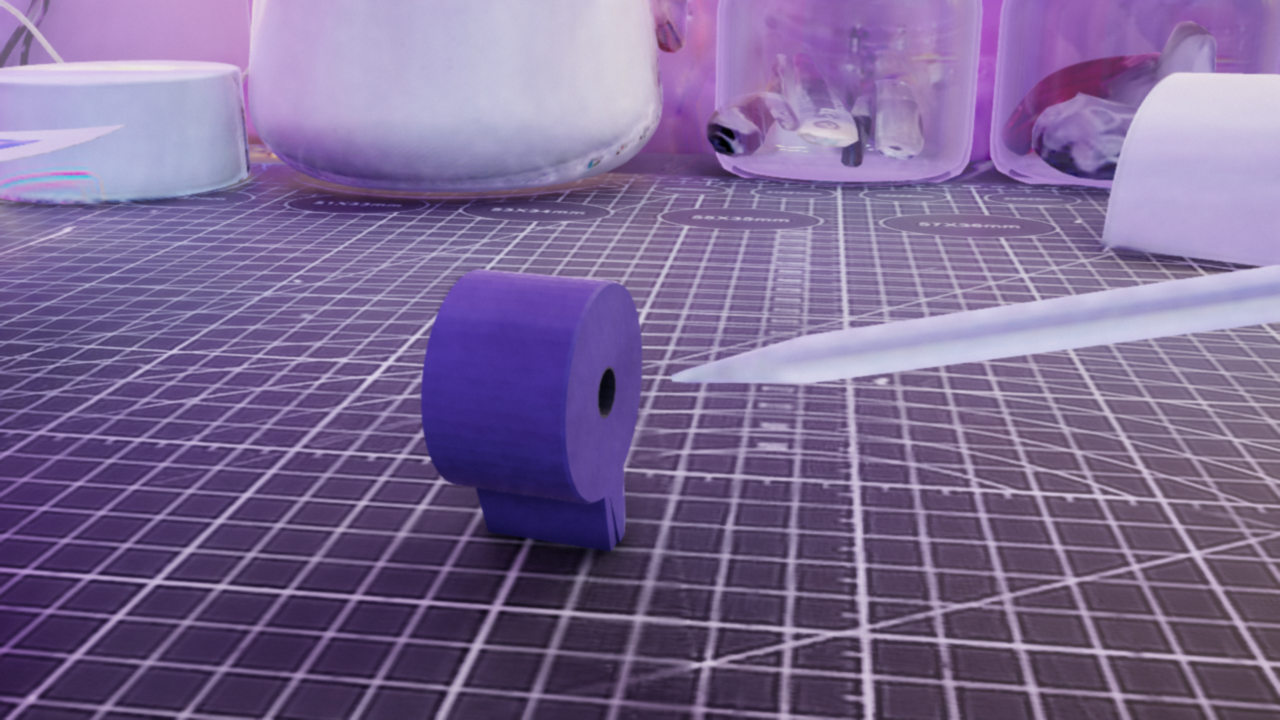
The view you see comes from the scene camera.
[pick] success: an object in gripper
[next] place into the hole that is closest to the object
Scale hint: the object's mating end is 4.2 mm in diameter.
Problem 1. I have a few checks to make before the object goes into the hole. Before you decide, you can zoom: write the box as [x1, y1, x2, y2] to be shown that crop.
[530, 190, 870, 530]
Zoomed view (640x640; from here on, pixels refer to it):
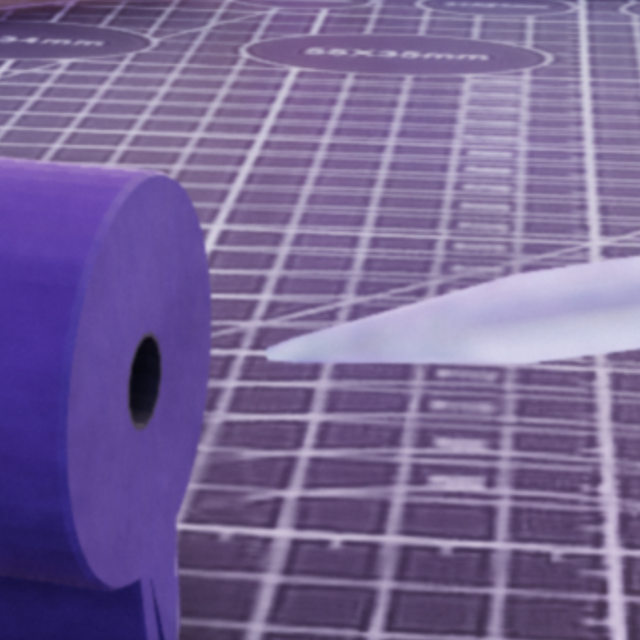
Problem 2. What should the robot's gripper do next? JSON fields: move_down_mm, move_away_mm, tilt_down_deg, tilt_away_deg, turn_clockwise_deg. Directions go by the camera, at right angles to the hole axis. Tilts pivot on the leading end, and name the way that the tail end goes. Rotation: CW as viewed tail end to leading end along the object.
{"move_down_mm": 3.0, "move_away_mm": 3.6, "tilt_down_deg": 13, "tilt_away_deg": 6, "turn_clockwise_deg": 0}
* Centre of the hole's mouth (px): [144, 381]
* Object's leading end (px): [268, 354]
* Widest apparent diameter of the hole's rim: 89 px
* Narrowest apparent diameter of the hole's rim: 29 px
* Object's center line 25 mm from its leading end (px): [605, 307]
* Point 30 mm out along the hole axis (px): [539, 426]
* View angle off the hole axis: 71°
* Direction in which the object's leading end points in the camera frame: [-0.91, 0.13, 0.39]
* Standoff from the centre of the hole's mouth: 10 mm
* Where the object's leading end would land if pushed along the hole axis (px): [133, 339]
